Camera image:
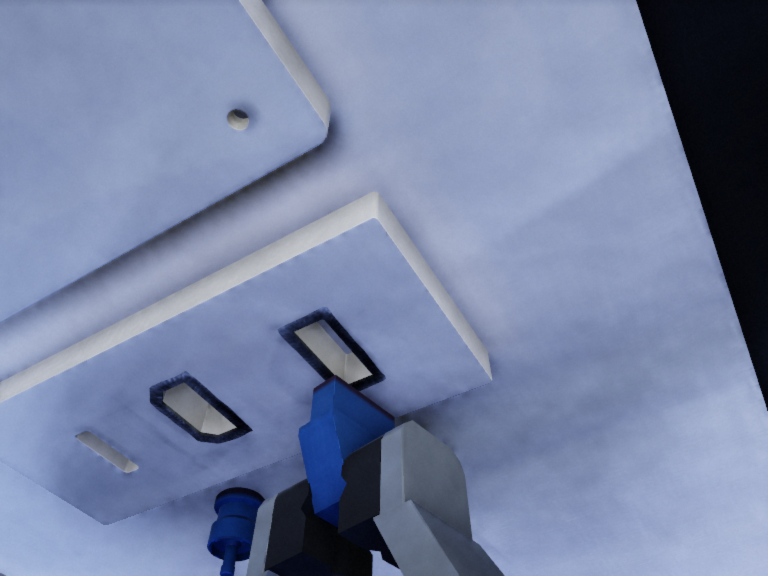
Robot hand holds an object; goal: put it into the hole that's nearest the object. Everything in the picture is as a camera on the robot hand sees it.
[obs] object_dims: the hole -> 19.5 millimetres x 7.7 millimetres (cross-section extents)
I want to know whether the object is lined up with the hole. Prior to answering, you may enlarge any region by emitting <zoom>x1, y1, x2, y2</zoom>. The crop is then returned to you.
<zoom>260, 290, 440, 470</zoom>
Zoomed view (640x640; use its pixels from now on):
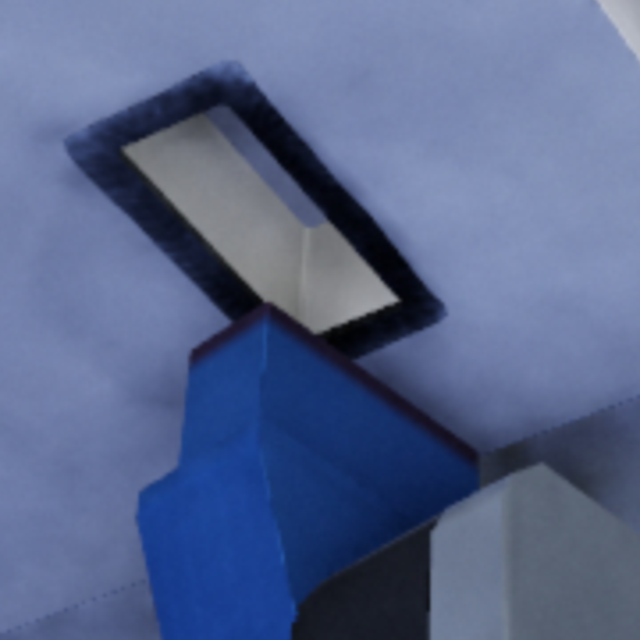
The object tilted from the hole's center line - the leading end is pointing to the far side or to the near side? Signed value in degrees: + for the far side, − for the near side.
+1
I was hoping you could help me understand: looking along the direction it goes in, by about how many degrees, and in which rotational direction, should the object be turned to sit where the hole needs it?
11° clockwise
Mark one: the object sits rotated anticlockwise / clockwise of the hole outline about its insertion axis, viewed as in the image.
anticlockwise
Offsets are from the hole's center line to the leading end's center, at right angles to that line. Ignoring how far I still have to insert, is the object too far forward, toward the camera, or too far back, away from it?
It's too far back.
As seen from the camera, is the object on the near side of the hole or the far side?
far
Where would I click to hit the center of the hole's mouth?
[264, 232]
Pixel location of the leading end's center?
[337, 403]
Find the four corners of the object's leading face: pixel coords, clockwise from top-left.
[189, 351], [268, 299], [479, 452], [401, 498]
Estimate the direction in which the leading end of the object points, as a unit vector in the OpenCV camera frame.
[-0.01, -0.63, 0.78]
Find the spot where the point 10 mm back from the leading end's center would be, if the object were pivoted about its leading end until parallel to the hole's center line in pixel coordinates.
[330, 541]
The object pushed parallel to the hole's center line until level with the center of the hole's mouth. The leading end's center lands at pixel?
[339, 352]
